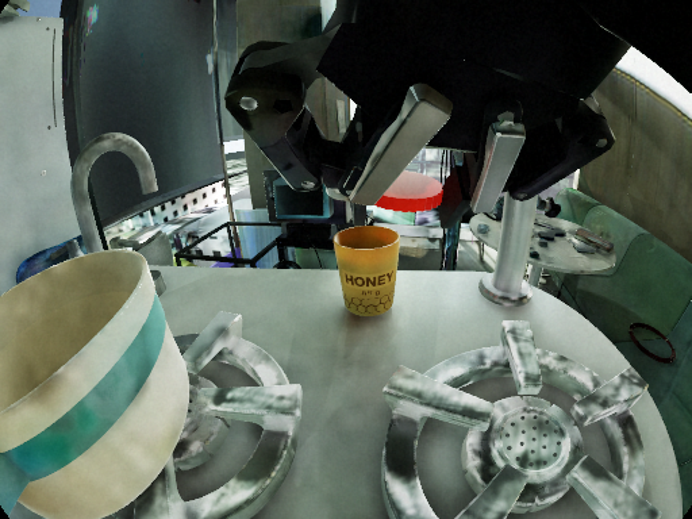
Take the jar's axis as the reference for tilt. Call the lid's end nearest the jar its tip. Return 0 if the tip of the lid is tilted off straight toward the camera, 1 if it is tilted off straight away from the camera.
1
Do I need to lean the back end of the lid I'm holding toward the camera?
No.
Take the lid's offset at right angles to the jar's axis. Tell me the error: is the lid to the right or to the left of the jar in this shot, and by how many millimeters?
To the right, 22.5 millimeters
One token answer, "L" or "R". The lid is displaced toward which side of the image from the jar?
R
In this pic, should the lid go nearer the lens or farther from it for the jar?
Farther
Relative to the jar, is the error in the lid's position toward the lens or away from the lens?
Toward the lens
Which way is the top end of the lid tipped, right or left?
It's tipped right.
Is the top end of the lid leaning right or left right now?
Right
